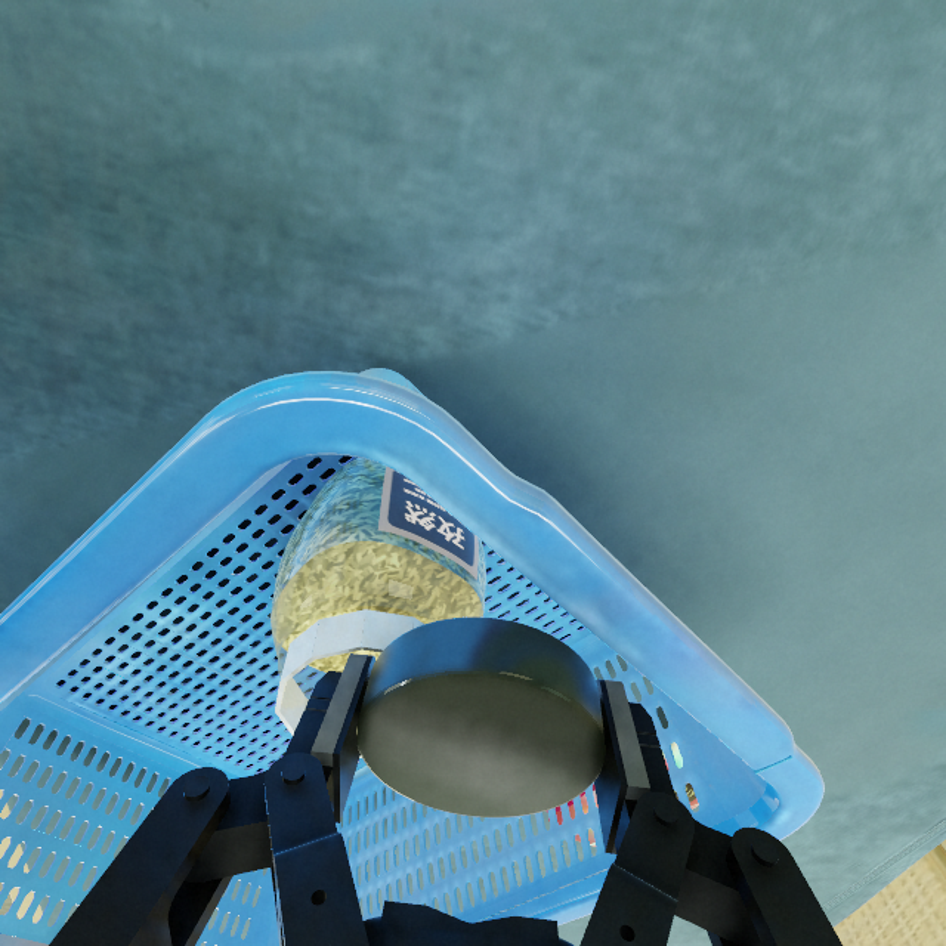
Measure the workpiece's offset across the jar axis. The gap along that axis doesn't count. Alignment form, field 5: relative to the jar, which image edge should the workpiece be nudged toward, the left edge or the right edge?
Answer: Left edge
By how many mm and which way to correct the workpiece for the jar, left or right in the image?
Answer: 33.8 mm left
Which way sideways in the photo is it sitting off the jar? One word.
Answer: right
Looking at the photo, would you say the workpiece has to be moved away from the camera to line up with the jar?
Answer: Yes
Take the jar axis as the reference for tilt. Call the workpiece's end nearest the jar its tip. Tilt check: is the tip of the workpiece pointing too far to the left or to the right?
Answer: right
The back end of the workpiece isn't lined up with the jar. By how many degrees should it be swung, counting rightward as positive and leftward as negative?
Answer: +8°
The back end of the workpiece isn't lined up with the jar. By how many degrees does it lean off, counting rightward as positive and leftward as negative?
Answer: -8°
